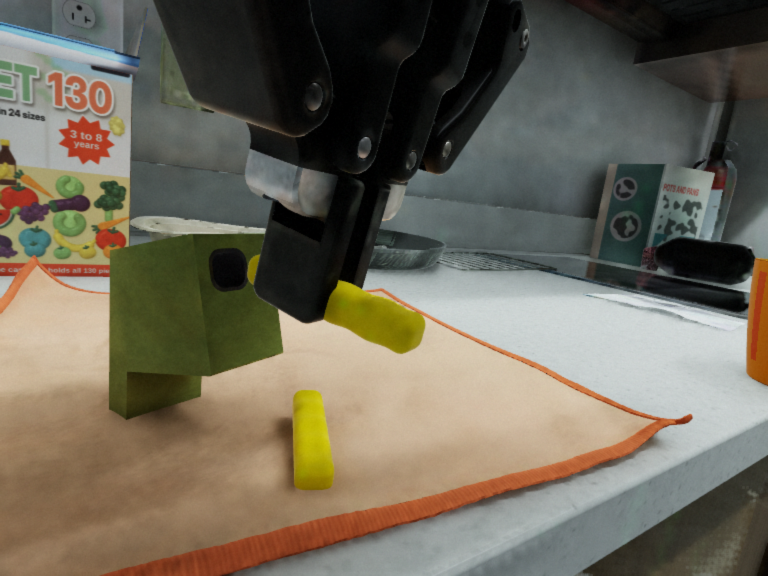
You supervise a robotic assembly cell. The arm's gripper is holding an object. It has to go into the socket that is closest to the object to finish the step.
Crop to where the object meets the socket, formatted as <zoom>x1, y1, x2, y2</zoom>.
<zoom>190, 170, 390, 370</zoom>
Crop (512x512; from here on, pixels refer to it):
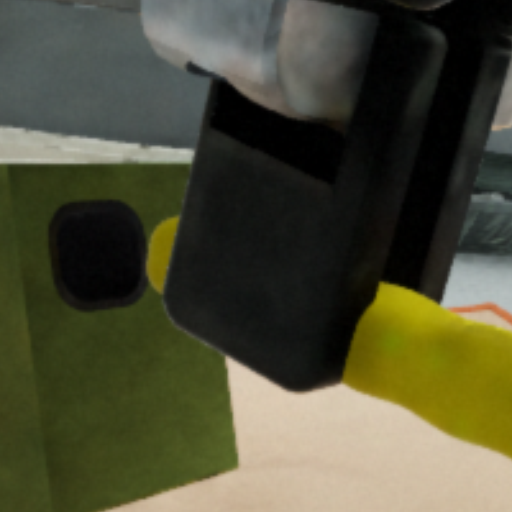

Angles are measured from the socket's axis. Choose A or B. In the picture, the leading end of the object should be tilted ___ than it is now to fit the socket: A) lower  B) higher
A

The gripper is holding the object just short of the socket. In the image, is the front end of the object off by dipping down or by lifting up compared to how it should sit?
up

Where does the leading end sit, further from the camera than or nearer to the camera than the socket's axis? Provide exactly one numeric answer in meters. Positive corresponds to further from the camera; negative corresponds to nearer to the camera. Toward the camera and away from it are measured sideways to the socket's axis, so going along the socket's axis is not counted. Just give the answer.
0.000

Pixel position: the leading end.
[173, 246]

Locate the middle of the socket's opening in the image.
[100, 255]

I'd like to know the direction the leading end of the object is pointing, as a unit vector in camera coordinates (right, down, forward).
[-0.82, -0.33, 0.47]

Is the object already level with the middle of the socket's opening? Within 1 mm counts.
No

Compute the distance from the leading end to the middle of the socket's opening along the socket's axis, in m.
0.013

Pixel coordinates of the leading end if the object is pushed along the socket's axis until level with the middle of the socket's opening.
[99, 256]

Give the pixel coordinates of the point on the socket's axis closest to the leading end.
[174, 245]
